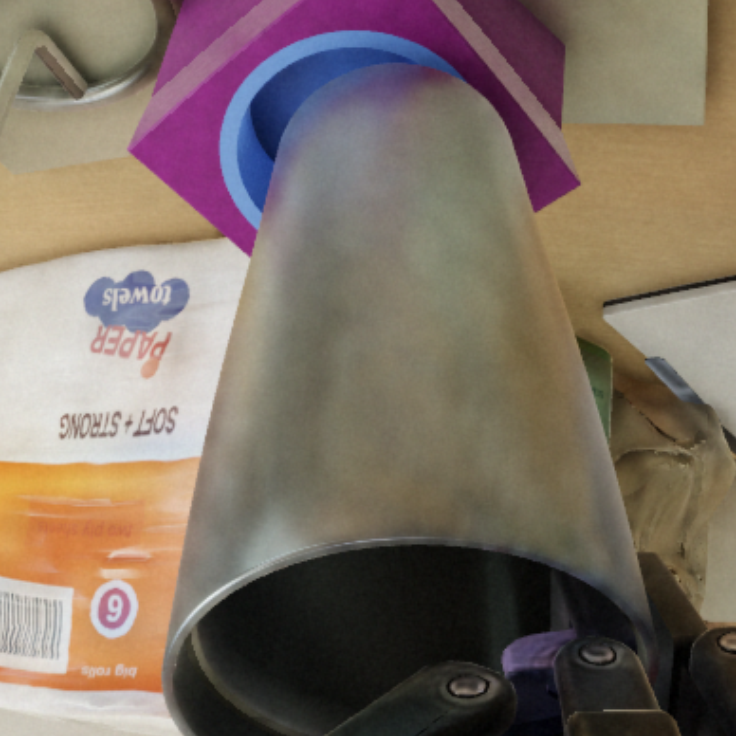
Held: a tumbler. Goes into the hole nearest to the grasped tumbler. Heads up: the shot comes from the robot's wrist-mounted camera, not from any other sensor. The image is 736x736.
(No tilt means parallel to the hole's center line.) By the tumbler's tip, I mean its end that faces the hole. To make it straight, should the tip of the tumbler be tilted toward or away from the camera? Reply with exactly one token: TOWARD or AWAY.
TOWARD
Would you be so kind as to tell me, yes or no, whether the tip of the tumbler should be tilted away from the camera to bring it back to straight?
No
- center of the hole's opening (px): (354, 154)
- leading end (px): (395, 170)
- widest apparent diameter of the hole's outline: 235 px
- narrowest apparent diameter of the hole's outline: 203 px
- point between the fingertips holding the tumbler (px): (605, 599)
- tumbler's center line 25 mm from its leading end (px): (396, 207)
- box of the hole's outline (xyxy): [236, 47, 471, 251]
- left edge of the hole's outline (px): (237, 159)
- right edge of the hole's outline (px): (472, 154)
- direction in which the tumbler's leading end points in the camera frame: [-0.03, -0.76, 0.65]
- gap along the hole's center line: 11.4 mm
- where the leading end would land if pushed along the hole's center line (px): (395, 154)
